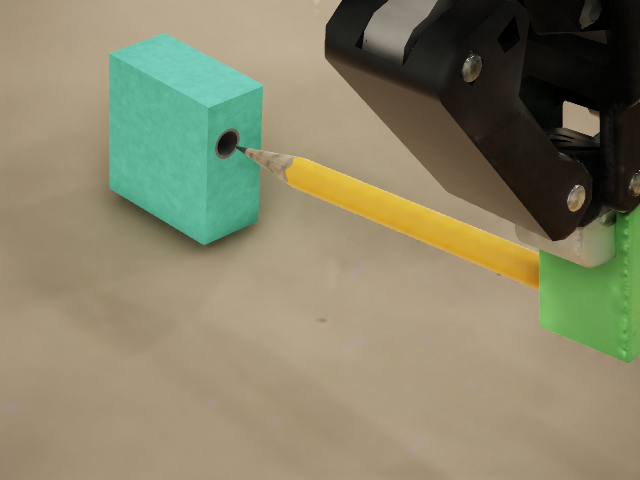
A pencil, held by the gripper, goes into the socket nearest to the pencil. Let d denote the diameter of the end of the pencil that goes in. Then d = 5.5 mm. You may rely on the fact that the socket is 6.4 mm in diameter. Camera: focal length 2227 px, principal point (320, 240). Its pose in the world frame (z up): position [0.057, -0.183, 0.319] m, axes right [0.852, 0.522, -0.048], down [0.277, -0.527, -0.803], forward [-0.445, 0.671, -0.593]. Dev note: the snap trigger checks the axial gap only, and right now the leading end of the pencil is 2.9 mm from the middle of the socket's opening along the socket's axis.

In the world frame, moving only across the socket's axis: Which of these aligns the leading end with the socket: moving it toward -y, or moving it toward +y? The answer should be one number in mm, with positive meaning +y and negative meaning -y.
-0.2
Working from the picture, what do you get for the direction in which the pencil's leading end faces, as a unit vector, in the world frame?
[-0.98, 0.21, -0.08]
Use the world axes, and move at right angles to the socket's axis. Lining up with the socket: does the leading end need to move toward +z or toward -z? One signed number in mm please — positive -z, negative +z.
0.2
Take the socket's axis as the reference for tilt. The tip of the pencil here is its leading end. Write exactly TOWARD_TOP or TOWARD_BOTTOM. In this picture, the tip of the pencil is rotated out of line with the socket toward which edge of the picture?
TOWARD_BOTTOM
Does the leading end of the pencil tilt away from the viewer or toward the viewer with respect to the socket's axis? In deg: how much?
Away, 2°
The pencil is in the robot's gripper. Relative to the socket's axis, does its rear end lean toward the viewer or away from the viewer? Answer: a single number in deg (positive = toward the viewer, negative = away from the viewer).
2
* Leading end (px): (236, 147)
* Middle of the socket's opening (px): (227, 143)
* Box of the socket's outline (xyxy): [217, 131, 237, 156]
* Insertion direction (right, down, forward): [-0.70, -0.40, 0.60]
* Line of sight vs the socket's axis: 50°
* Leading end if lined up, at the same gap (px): (235, 148)
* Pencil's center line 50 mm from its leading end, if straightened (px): (388, 231)
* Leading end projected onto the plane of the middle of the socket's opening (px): (228, 142)
